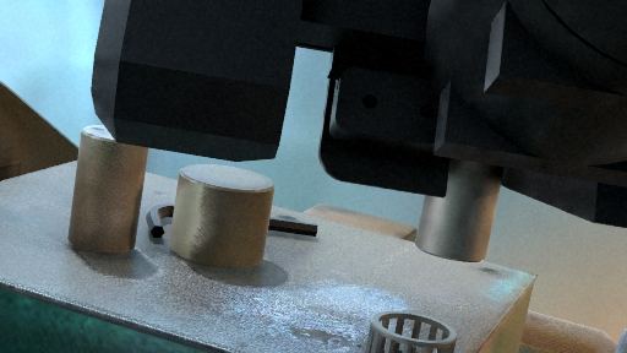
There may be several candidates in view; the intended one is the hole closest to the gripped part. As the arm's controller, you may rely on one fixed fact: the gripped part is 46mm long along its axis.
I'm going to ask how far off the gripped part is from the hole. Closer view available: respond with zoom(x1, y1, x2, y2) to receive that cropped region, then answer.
zoom(320, 63, 610, 353)
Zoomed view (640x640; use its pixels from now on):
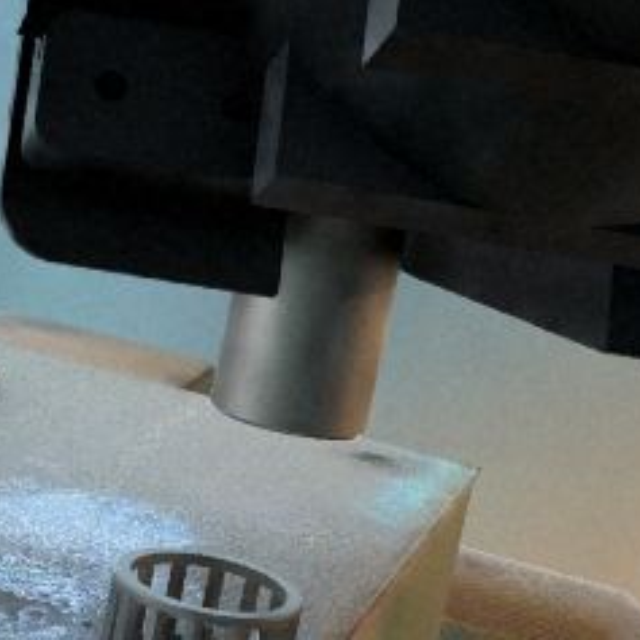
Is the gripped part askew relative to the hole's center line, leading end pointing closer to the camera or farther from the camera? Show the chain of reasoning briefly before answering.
If it were straight, the gripped part would be seen about 75° from end-on
It's seen about 78° from end-on
Its top leans 78 - 75 = 3° farther from the camera, so its leading end points closer to the camera
=> Closer
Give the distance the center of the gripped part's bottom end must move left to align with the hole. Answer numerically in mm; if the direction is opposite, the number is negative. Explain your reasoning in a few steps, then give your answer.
Leading end at [287, 418], hole at [208, 581]
Gap along the axis ≈ 23.1 mm
Pushed straight in, it lands at [252, 590]
Its miss has a component of 44.3 px right
Scale that way ≈ 7.9 px/mm
Offset = 44.3 / 7.9 = 5.6 mm
=> 5.6
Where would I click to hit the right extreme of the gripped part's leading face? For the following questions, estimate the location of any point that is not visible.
[365, 434]
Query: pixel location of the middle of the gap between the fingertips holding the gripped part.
[304, 218]
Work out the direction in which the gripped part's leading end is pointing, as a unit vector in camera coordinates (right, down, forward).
[-0.18, 0.97, 0.17]
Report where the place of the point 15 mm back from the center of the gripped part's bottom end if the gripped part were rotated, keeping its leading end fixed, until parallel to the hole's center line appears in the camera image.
[310, 304]
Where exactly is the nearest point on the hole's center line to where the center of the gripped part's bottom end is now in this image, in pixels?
[243, 410]
